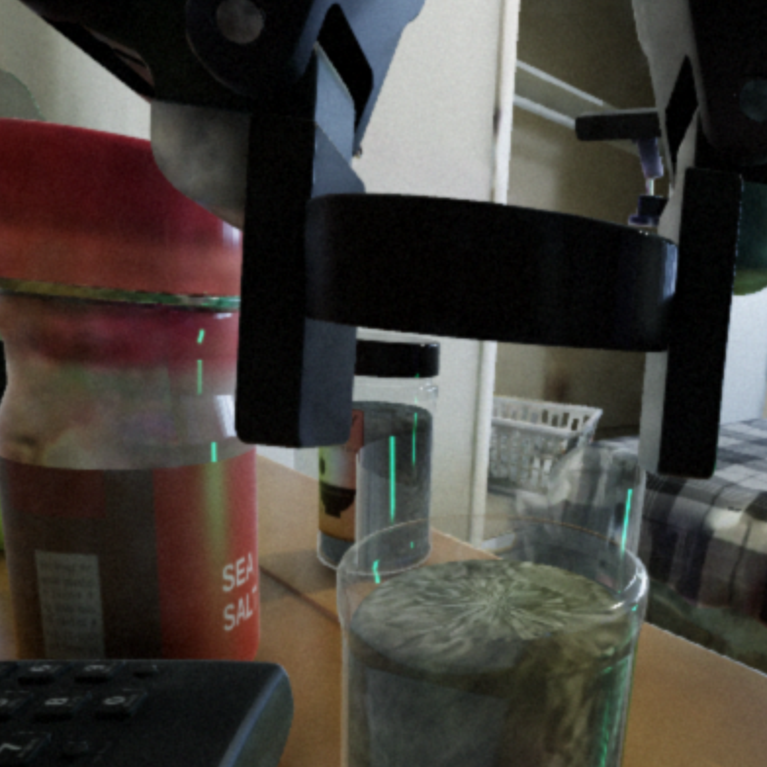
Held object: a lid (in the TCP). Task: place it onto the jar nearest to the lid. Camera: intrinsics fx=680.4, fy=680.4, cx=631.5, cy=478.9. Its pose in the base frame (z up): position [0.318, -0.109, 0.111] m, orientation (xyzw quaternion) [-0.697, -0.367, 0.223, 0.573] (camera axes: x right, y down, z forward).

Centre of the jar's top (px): (501, 555)
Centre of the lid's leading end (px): (497, 333)
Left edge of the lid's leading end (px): (311, 316)
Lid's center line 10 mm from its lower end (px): (501, 252)
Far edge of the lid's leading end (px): (500, 328)
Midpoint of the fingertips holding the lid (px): (488, 470)
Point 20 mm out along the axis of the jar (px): (510, 421)
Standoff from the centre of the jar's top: 32 mm
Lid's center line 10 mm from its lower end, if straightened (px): (502, 252)
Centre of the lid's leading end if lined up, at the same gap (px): (516, 333)
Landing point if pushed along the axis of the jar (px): (483, 565)

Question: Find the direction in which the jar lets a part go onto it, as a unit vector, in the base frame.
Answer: [0.00, 0.00, -1.00]

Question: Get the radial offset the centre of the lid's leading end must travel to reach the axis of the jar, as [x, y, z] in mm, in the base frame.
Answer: [-2.4, 4.1, 0.0]

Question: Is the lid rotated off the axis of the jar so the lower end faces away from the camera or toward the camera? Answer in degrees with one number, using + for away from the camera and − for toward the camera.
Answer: -1

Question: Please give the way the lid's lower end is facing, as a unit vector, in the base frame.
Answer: [0.02, 0.00, -1.00]

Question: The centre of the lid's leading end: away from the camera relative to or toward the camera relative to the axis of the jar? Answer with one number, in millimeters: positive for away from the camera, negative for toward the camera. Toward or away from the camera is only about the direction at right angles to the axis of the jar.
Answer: -4

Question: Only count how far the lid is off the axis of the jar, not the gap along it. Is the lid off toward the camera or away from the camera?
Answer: toward the camera
